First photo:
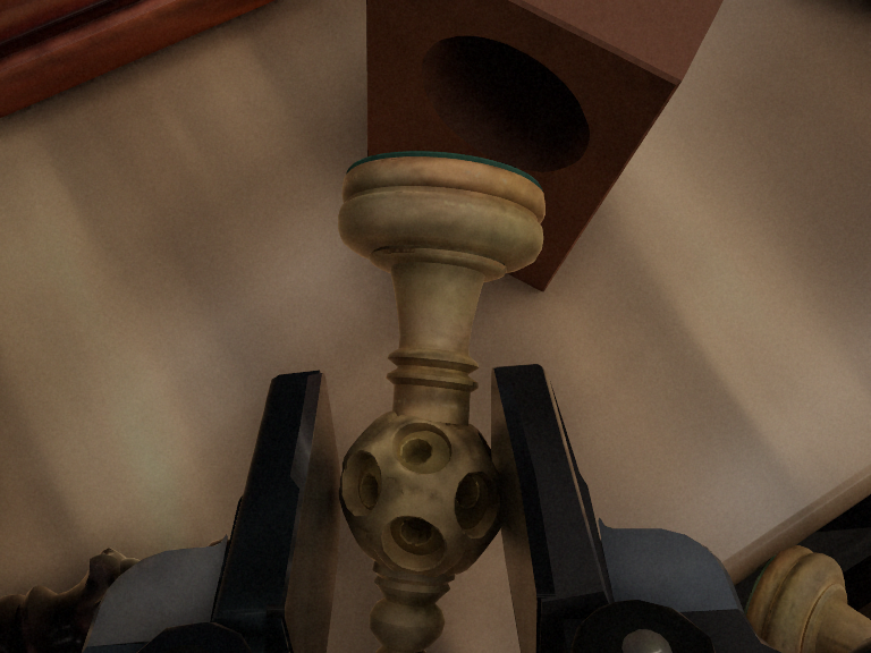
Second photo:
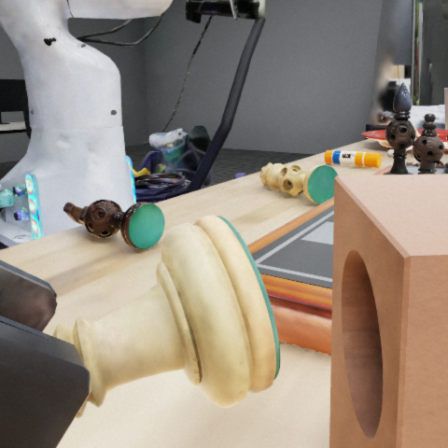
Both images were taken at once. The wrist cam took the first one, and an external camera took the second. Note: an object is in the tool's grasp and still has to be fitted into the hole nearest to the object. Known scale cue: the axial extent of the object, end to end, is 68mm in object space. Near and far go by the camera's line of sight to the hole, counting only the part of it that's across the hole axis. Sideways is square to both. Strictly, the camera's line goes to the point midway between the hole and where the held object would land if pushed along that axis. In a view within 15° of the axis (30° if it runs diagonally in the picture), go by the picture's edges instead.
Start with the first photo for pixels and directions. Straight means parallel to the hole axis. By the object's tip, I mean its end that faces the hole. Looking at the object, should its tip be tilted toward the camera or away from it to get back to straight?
away
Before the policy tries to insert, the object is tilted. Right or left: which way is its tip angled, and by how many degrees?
Left, 25.0 degrees
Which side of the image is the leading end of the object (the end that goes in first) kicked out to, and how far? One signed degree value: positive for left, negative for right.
25.0°
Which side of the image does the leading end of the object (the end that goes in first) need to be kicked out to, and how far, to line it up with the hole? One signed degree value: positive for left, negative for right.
-25.0°
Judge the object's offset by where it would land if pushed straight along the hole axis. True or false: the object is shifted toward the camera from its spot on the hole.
True
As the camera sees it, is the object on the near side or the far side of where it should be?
the near side
